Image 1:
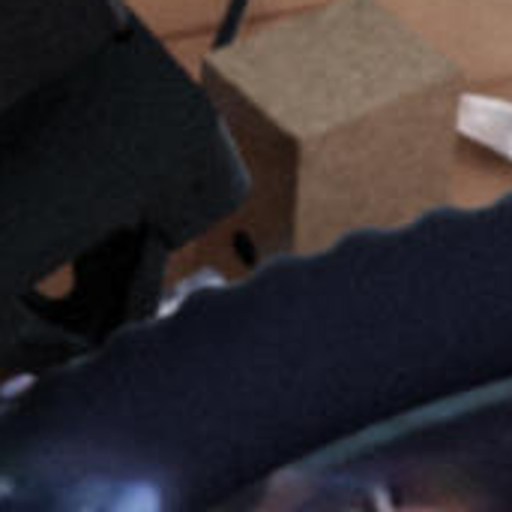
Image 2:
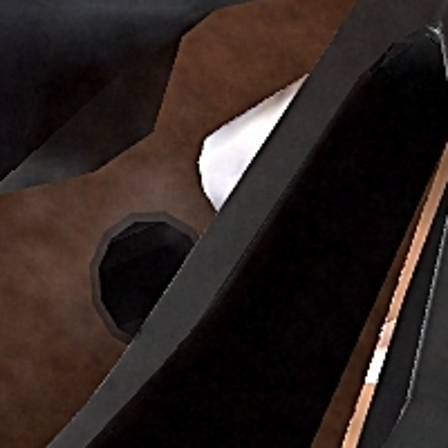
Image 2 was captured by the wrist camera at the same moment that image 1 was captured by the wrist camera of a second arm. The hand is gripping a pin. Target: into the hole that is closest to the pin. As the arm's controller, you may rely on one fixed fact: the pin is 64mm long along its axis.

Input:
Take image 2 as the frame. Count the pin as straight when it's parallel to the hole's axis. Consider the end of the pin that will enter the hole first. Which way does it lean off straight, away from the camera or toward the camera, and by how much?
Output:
Toward the camera, 14°
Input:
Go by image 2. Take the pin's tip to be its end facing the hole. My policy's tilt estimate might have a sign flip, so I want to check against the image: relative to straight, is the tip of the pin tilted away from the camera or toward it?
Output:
The tip is tilted toward the camera.
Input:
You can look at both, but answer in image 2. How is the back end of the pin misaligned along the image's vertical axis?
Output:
Tilted up
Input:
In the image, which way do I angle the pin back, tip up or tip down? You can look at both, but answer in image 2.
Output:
Tip up
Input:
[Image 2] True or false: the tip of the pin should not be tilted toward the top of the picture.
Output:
False
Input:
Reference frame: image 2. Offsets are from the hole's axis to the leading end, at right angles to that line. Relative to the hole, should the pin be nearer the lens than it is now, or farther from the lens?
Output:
Nearer
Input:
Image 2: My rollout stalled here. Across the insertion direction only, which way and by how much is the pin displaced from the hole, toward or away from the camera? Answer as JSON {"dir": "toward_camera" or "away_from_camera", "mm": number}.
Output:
{"dir": "away_from_camera", "mm": 5.2}
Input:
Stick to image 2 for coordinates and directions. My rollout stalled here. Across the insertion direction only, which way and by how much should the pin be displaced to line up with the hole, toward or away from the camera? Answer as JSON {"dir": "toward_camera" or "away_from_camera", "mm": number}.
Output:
{"dir": "toward_camera", "mm": 5.2}
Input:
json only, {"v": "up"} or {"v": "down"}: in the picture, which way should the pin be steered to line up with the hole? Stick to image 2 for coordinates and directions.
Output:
{"v": "down"}
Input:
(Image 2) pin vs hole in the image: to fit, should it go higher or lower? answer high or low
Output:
low
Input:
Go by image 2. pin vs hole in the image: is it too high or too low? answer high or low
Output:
high
